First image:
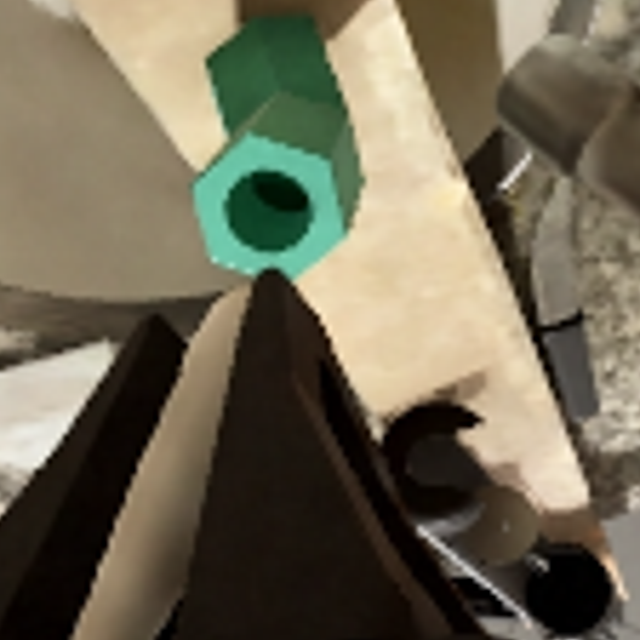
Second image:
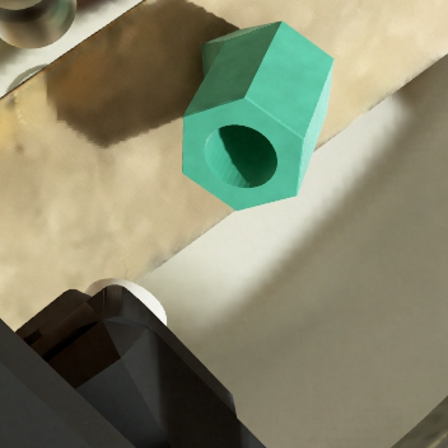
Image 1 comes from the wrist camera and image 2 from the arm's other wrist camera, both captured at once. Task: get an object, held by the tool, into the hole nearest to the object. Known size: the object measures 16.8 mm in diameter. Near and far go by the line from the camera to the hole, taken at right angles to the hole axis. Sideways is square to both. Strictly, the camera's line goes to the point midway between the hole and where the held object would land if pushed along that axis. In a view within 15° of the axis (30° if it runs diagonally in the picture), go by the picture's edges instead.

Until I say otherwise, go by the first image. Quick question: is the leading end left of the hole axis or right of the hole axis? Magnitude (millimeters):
right, 8.3 mm
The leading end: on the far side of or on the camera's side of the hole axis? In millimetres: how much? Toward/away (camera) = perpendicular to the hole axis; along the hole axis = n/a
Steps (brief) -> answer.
The first image: leading end at (258, 337), hole at (268, 212)
The second image: leading end at (124, 312), hole at (240, 157)
Let g be the gap along the axis, d the offset away from the first image's camera, and s the offset to the right in the first image
s ≈ 8.3 mm
In the first image it looks 17.7 mm out along the axis: 0.35 g + 0.94 d - 0.04 s = 17.7
In the second image it looks 35.8 mm out along the axis: 0.6 g - 0.12 d - 0.79 s = 35.8
Solving: g = 69.3 mm, d = -6.6 mm
Answer: camera's side, 6.6 mm
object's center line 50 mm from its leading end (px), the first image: (175, 507)
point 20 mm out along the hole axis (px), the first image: (250, 243)
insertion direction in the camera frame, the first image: [0.22, -0.36, 0.91]
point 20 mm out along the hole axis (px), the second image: (218, 204)
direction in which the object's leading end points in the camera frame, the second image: [0.28, -0.60, 0.75]
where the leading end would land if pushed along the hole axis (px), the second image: (221, 122)
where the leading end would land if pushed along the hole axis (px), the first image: (316, 202)
